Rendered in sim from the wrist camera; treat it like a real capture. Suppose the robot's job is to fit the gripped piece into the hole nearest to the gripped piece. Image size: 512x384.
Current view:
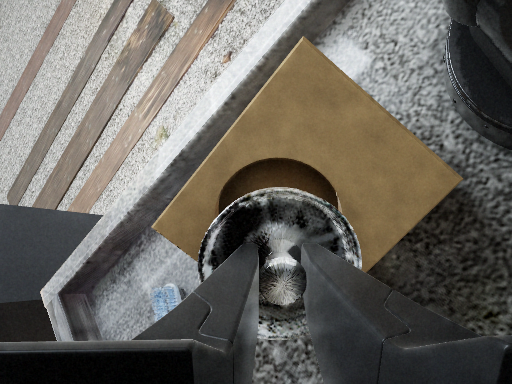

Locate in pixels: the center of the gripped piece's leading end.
(277, 256)

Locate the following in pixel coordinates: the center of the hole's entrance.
(277, 220)

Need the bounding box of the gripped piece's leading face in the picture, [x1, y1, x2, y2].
[204, 186, 350, 321]

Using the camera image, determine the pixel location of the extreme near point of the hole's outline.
(279, 157)

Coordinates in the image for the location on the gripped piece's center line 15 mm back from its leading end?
(282, 281)

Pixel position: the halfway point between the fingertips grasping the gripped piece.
(275, 261)

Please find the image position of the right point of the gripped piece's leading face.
(350, 256)

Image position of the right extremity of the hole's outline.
(342, 222)

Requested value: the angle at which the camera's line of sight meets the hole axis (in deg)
20°

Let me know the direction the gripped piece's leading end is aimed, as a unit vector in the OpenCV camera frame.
[-0.02, -0.25, 0.97]

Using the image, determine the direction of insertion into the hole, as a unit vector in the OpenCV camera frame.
[0.06, -0.28, 0.96]

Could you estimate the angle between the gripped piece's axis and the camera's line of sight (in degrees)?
24°

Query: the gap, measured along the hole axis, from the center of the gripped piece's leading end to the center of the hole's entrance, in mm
30.0 mm

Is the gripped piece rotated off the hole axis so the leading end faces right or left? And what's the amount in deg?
Left, 5°

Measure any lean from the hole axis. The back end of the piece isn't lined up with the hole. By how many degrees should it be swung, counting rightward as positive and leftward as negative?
-5°

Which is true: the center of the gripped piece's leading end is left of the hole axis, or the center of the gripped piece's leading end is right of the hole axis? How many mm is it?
Right, 0.3 mm
